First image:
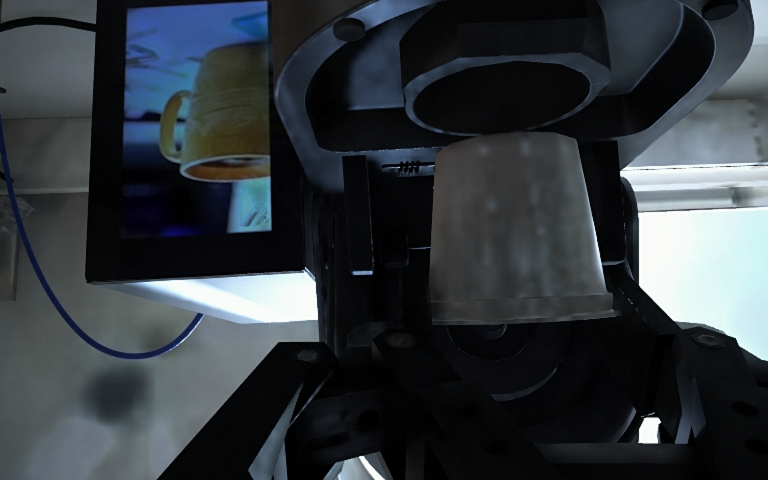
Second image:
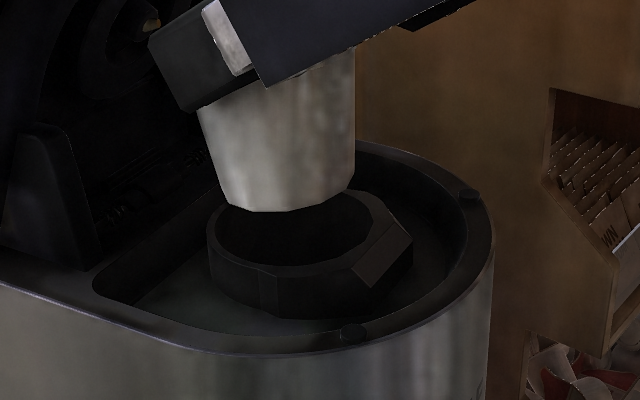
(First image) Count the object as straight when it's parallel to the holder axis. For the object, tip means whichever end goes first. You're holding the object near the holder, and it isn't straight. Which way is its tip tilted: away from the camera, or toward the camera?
toward
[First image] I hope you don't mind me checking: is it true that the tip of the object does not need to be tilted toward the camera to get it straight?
Yes
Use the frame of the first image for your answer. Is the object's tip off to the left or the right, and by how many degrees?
The right, 2°
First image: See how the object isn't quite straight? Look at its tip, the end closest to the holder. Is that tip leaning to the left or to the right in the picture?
Right
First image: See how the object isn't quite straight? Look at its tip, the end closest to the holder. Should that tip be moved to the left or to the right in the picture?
Left
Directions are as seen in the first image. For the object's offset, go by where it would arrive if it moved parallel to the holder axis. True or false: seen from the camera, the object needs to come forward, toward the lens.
True
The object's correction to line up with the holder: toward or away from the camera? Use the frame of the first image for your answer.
Toward
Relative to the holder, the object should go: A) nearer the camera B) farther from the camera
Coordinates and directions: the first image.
A
